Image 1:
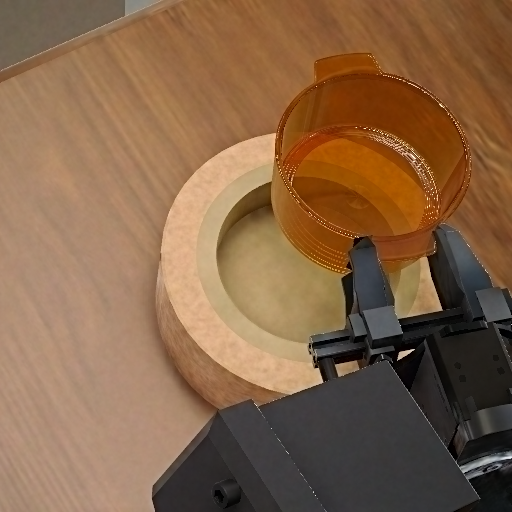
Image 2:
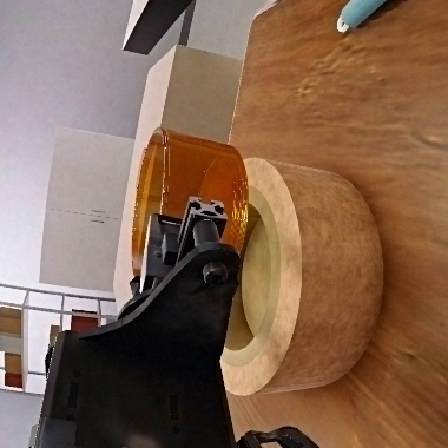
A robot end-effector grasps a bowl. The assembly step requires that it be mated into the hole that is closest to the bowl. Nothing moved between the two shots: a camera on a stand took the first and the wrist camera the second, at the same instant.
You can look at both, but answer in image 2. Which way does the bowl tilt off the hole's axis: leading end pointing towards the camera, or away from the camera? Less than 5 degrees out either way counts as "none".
none

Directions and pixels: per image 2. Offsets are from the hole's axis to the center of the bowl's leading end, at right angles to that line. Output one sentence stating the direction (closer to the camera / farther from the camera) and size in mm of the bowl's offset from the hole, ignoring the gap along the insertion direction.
The bowl is 1.0 mm farther from the camera.

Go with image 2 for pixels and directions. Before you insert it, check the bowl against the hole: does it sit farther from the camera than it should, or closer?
Farther
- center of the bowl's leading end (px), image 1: (357, 199)
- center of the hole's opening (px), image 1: (309, 257)
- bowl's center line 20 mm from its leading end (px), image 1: (365, 176)
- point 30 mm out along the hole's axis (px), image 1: (319, 226)
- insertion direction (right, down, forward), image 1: [-0.12, 0.44, 0.89]
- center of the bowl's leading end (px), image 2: (218, 216)
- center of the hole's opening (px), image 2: (233, 275)
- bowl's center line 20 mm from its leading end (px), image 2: (182, 211)
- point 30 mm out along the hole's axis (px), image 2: (181, 272)
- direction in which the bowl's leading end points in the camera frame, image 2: [0.94, 0.16, 0.31]
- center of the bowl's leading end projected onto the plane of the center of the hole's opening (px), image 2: (238, 218)
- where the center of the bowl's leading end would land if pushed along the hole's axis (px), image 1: (352, 211)

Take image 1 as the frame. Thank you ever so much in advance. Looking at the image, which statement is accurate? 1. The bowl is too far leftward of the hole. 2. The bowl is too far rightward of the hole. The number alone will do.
2

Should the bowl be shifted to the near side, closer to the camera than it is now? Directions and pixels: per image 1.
Yes

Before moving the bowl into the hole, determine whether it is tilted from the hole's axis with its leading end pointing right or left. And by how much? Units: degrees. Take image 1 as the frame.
0 degrees
